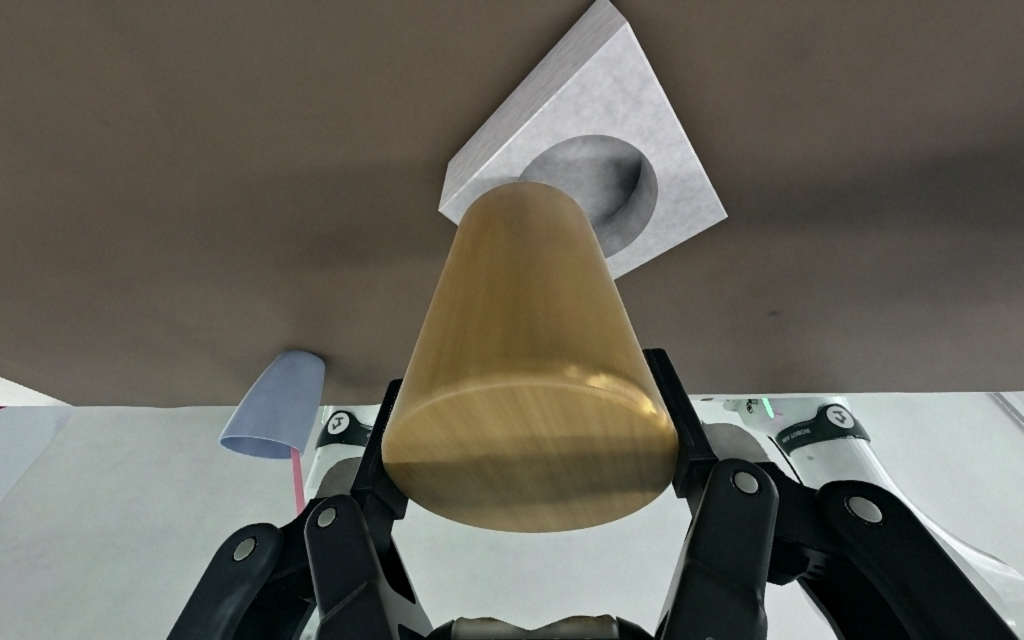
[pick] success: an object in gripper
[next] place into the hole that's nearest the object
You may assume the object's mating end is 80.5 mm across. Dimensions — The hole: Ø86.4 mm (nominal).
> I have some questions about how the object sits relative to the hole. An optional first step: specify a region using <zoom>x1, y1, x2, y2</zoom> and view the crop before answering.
<zoom>290, 40, 890, 640</zoom>
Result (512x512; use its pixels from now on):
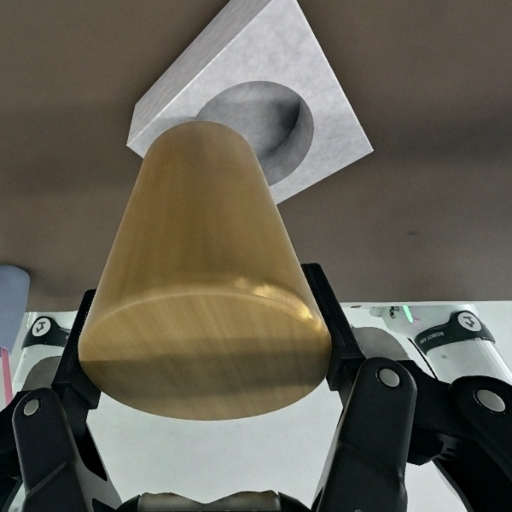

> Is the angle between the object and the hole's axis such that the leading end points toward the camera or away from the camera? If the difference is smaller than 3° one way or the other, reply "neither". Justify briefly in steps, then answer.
Leading end at (200, 181)
50 mm back along its center line: (200, 224)
If it were straight, that would be at (202, 239)
The difference has a component of 13.4 px toward the camera
At about 1.14 px/mm, that's 13.4 / 1.14 = 11.8 mm
Its tail end leans asin(11.8 / 50) = 14° that way, so its leading end points away from the camera
Answer: Away

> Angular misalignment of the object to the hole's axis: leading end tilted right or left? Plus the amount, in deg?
Left, 1°

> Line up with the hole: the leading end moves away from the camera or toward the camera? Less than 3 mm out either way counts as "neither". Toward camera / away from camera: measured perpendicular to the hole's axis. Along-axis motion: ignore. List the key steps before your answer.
Leading end at (200, 181), hole at (248, 146)
Gap along the axis ≈ 21.6 mm
Pushed straight in, it lands at (199, 161)
Its miss has a component of 6.4 px away from the camera
Scale that way ≈ 1.18 px/mm
Offset = 6.4 / 1.18 = 5.4 mm
Answer: Toward
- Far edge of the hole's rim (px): (250, 191)
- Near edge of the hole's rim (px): (245, 82)
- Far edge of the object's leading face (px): (209, 227)
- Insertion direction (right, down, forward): [-0.01, -0.79, 0.61]
